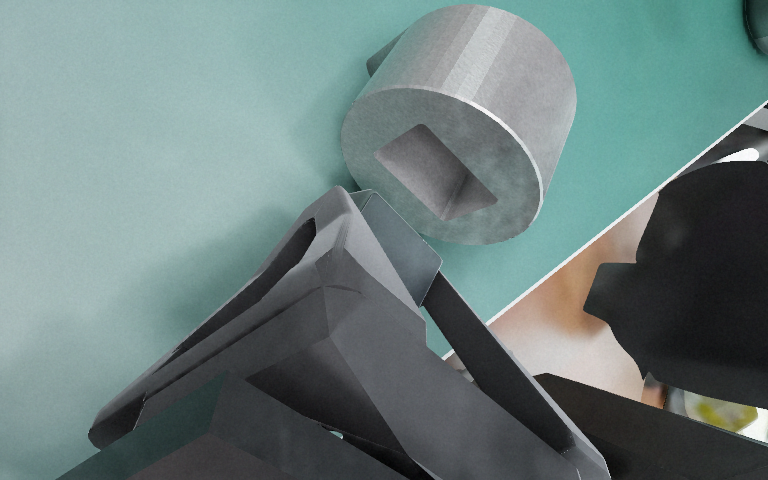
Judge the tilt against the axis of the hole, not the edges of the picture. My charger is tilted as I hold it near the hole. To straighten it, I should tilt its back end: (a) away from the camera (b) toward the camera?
b
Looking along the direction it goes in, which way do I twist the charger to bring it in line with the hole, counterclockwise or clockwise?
Twist it 8° counterclockwise.
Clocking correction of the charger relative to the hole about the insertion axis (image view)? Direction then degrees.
CCW 8 deg
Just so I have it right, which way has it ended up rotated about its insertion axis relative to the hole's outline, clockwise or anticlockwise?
Clockwise
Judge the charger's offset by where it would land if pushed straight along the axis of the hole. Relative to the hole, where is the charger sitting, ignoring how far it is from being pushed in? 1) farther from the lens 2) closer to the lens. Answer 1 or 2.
1
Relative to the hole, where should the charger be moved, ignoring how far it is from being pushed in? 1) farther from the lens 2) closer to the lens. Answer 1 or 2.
2
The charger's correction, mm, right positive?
5.6 mm
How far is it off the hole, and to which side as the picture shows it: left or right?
5.6 mm to the left
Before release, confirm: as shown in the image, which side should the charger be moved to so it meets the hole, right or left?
Right
